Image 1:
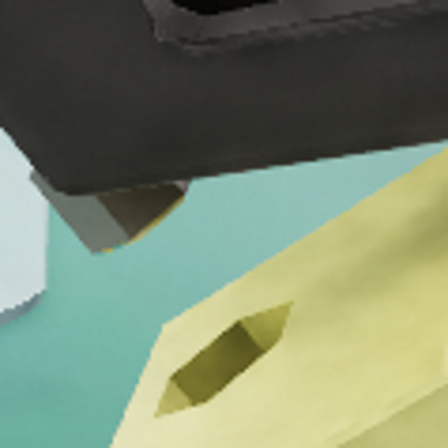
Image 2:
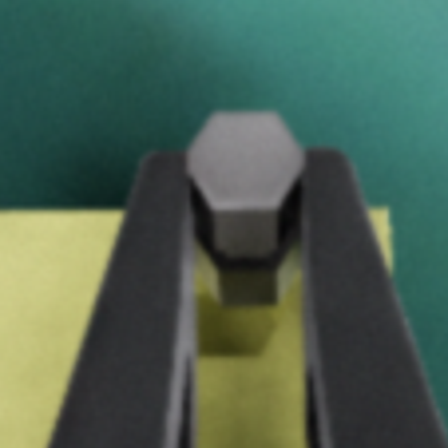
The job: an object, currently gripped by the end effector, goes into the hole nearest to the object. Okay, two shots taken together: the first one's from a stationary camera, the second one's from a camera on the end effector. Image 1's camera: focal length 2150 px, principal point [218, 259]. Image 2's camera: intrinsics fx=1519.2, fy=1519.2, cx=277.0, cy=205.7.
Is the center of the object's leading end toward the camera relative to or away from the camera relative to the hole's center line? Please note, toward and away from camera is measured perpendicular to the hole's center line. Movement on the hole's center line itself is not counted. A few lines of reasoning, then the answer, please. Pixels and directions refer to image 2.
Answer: Image 2: leading end at [248, 265], hole at [225, 300]
Image 1: leading end at [150, 216], hole at [222, 359]
Let g be the gap along the axis, d the offset away from image 2's camera, and s the offset to the right in image 2
s ≈ 2.2 mm
In image 2 it looks 3.0 mm out along the axis: 0.4 g + 0.92 d - 0.02 s = 3.0
In image 1 it looks 11.3 mm out along the axis: 0.96 g + 0.11 d + 0.26 s = 11.3
Solving: g = 11.4 mm, d = -1.6 mm
So: Toward
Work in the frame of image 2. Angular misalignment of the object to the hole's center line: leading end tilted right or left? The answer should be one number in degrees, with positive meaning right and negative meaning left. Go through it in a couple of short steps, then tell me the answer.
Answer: Leading end at [248, 265]
20 mm back along its center line: [244, 155]
If it were straight, that would be at [247, 157]
The difference has a component of 2.9 px left
At about 12.85 px/mm, that's 2.9 / 12.85 = 0.2 mm
Its back end leans asin(0.2 / 20) = 1° that way, so its leading end points right
So: 1
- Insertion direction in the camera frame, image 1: [0.60, 0.76, 0.24]
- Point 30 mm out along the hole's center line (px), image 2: [219, 148]
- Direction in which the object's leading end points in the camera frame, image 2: [0.00, 0.46, 0.89]
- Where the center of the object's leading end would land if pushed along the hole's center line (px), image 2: [249, 315]
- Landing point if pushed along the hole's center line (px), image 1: [245, 335]
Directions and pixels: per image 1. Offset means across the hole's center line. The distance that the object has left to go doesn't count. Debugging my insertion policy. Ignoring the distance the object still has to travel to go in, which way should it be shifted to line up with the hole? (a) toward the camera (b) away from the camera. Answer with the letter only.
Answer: a
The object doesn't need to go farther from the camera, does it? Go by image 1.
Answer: No, it doesn't.
